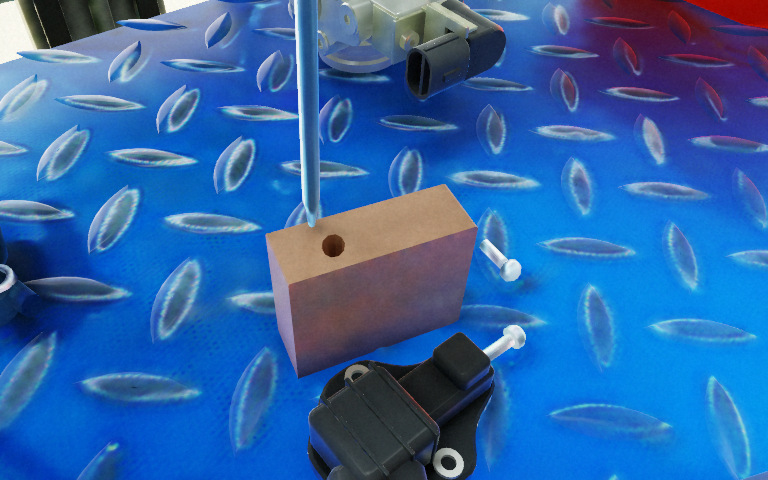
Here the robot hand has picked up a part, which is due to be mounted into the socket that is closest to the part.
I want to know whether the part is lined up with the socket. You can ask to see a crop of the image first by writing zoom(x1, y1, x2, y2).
zoom(250, 160, 370, 280)
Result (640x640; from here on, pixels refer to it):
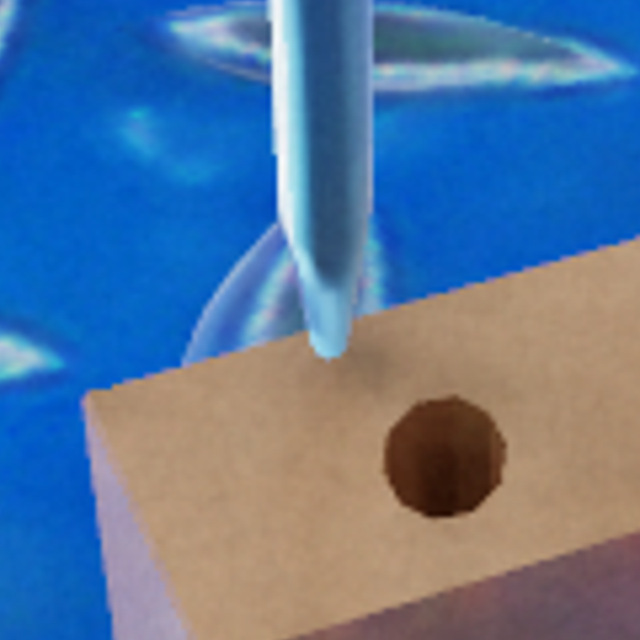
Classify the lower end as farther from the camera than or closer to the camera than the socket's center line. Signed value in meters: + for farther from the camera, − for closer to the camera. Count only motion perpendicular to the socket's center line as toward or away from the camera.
0.0074
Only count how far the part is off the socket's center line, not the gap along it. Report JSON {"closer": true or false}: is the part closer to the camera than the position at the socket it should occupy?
{"closer": false}
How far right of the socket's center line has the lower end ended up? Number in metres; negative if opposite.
-0.0049
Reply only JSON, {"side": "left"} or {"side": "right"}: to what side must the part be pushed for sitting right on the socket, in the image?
{"side": "right"}
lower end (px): (330, 341)
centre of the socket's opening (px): (444, 457)
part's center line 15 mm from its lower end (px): (316, 95)
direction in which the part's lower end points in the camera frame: [-0.04, 0.69, 0.73]
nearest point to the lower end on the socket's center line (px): (444, 454)
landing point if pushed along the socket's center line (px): (331, 343)
